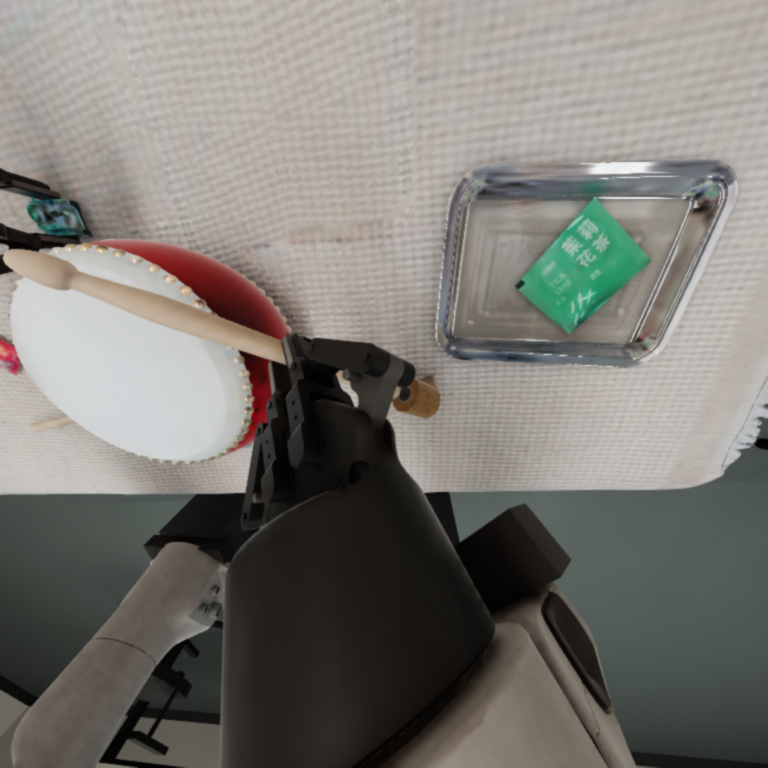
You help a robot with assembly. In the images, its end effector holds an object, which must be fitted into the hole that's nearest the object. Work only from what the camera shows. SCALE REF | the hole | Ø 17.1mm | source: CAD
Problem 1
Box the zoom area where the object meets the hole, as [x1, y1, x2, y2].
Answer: [360, 350, 460, 450]
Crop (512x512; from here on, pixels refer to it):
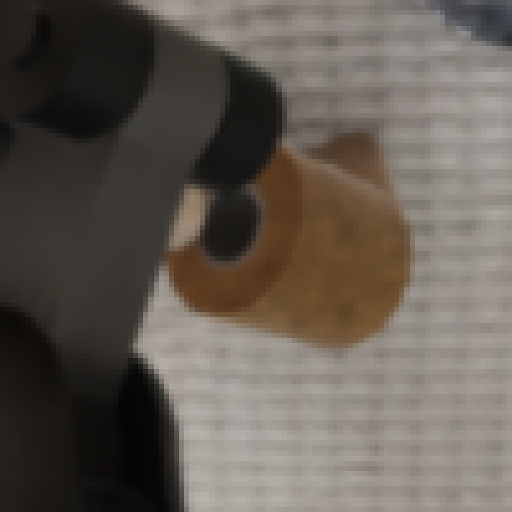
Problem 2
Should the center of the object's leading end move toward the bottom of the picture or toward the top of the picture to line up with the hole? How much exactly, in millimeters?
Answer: up, 1.8 mm
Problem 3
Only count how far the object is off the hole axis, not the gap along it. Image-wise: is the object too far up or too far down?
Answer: Too far down
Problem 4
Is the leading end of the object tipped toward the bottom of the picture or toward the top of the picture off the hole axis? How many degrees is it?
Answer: 0°
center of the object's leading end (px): x=182, y=216
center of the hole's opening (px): x=229, y=224
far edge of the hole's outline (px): x=203, y=215
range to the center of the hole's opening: 26.8 cm
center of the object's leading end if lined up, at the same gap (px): x=180, y=206
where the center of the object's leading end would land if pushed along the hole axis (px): x=232, y=234
